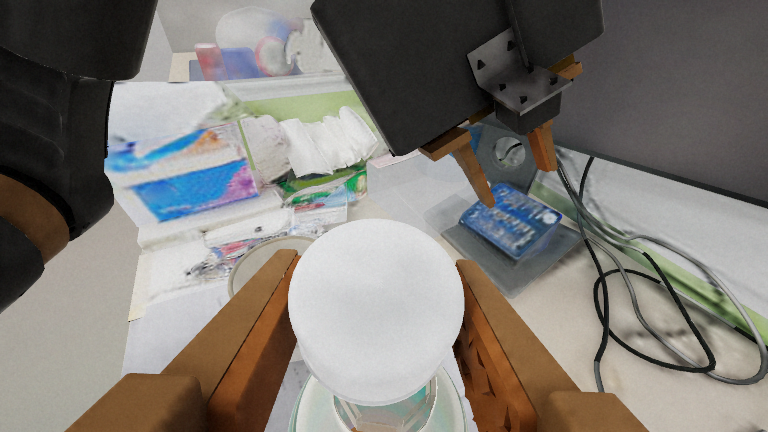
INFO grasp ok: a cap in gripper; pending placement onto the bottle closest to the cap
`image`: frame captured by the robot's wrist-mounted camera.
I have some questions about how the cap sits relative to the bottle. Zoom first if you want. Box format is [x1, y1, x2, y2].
[250, 162, 520, 432]
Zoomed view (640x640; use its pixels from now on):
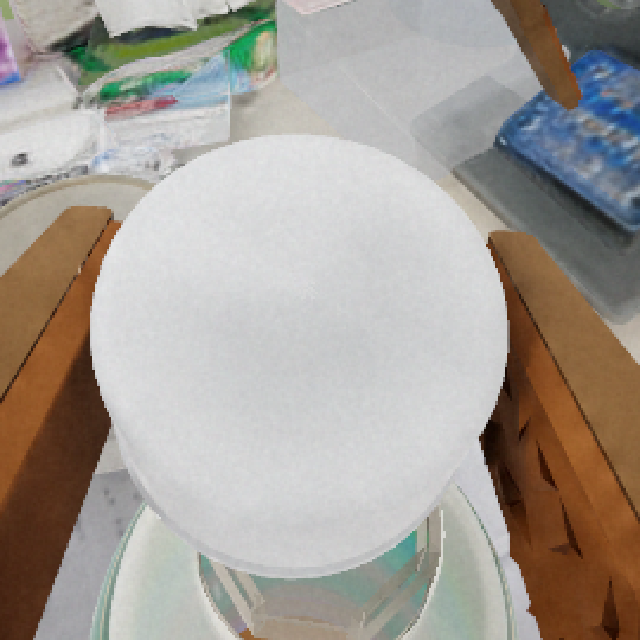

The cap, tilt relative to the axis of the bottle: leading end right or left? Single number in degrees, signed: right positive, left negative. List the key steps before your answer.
Leading end at (294, 372)
10 mm back along its center line: (300, 322)
If it were straight, that would be at (297, 303)
The difference has a component of 4.5 px right
At about 12.96 px/mm, that's 4.5 / 12.96 = 0.3 mm
Its tail end leans asin(0.3 / 10) = 2° that way, so its leading end points left
=> -2

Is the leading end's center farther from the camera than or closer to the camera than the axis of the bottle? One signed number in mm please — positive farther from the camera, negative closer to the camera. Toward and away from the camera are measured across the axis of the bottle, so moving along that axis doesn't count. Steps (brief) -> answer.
Leading end at (294, 372), bottle at (322, 480)
Gap along the axis ≈ 15.6 mm
Pushed straight on, it lands at (291, 454)
Its miss has a component of 24.0 px farther from the camera
Scale that way ≈ 10.17 px/mm
Offset = 24.0 / 10.17 = 2.4 mm
=> 2.4

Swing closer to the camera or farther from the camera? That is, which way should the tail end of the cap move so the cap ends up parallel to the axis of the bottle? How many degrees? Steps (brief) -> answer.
If it were straight, the cap would be seen about 30° from end-on
It's seen about 21° from end-on
Its tail end leans 30 - 21 = 9° closer to the camera, so its leading end points farther from the camera
=> Farther, 9°

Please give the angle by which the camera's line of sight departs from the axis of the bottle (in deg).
23°

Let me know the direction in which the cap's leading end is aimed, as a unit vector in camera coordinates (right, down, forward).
[-0.07, 0.65, 0.75]

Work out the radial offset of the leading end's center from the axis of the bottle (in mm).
4.0 mm
